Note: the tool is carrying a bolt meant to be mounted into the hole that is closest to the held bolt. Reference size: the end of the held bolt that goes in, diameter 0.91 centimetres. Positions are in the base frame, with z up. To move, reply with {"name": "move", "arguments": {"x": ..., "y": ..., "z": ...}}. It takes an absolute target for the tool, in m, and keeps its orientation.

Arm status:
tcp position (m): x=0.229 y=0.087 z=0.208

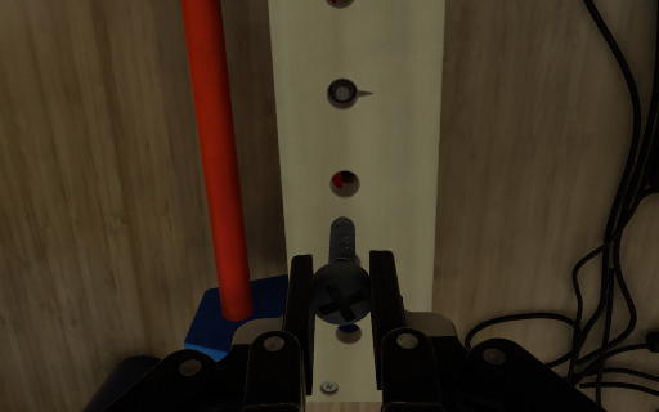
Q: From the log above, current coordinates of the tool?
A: x=0.229 y=0.087 z=0.208
